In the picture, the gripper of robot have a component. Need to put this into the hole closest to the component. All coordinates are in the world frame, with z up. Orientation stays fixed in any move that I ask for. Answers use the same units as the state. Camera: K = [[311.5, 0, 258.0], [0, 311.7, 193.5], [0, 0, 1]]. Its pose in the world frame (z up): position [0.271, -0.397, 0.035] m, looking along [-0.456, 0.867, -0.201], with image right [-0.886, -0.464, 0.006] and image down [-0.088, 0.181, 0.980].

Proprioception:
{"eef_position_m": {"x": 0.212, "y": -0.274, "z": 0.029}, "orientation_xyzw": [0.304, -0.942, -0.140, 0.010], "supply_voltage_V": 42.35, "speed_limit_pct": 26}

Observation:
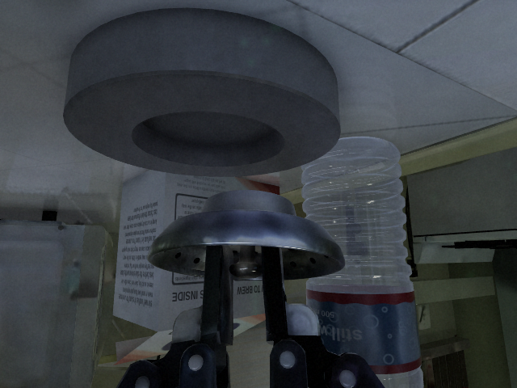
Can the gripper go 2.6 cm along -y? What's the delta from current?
{"x": 0.000, "y": -0.026, "z": 0.000}
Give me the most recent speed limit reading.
26%
